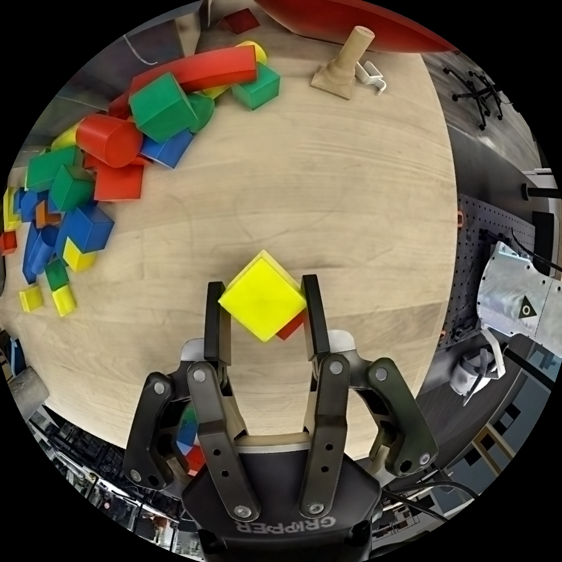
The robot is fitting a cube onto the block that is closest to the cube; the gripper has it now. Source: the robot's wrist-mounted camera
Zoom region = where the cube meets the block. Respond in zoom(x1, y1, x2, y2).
zoom(170, 150, 400, 380)
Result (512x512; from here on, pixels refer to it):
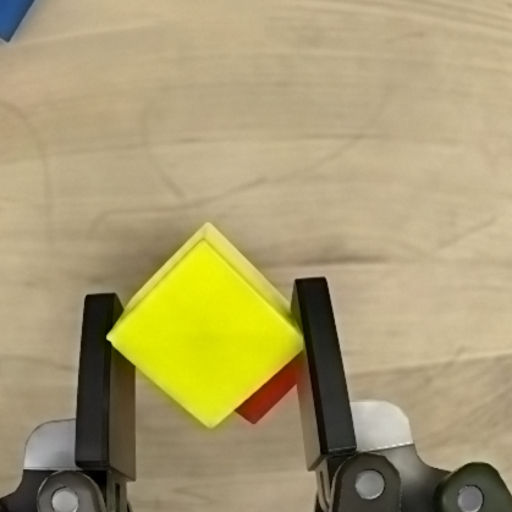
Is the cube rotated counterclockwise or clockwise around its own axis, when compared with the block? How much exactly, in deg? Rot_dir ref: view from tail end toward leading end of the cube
4 deg clockwise
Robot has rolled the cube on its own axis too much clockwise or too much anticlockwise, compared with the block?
clockwise
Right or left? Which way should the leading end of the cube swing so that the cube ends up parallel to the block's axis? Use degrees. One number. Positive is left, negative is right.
1
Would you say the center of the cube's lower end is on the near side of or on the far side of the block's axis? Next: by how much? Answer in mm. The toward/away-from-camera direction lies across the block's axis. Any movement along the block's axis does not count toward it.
21 mm to the near side
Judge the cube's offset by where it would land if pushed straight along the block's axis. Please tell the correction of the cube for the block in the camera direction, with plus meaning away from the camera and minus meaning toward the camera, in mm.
+21 mm
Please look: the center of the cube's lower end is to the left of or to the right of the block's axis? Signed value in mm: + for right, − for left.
-9
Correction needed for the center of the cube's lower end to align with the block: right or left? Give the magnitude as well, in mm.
9 mm right
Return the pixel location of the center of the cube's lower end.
(210, 300)
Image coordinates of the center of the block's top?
(249, 364)
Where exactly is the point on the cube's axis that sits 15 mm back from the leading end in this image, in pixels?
(208, 319)
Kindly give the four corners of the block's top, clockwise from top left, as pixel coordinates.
(244, 293), (322, 359), (254, 427), (176, 369)
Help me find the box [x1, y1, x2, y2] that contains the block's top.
[176, 293, 322, 427]
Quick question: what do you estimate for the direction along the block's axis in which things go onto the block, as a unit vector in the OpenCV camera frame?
[-0.06, -0.26, 0.96]
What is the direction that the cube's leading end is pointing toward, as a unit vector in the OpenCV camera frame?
[-0.05, -0.26, 0.96]
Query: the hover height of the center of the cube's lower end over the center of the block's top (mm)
5
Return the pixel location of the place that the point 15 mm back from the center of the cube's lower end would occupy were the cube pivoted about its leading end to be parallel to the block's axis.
(209, 319)
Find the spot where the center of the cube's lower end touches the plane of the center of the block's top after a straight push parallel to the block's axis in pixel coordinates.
(210, 295)
